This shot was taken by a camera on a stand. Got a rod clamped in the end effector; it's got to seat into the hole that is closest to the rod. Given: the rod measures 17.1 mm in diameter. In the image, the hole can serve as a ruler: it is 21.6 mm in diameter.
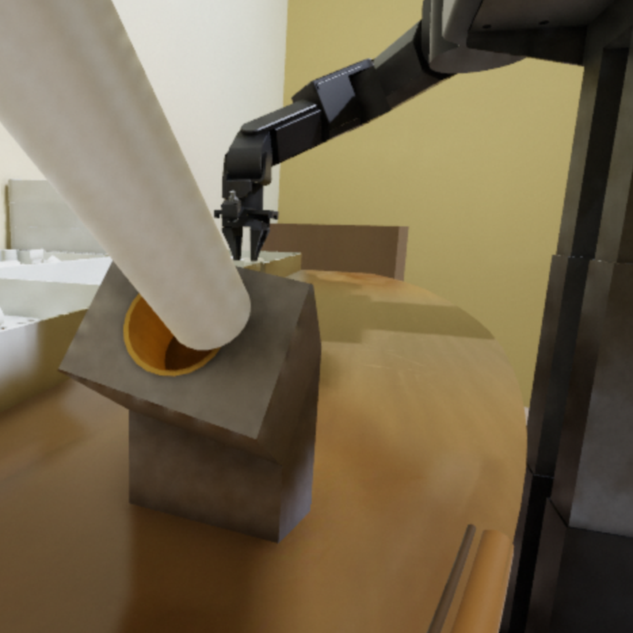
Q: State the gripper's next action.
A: Tilt the rod's back end 4 deg right and 6 deg toward the bottom of the picture, pivoting on its leading end. Shift the rod 8.7 mm left. Then guide it straight in.
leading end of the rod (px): [209, 311]
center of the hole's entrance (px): [175, 322]
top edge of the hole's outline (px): [178, 277]
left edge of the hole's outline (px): [128, 326]
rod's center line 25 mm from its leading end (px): [161, 234]
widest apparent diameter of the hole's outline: 102 px
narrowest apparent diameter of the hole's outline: 88 px
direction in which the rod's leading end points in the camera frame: [0.26, 0.49, 0.83]
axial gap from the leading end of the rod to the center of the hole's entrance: 4.9 mm
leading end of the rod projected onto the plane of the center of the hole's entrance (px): [215, 320]
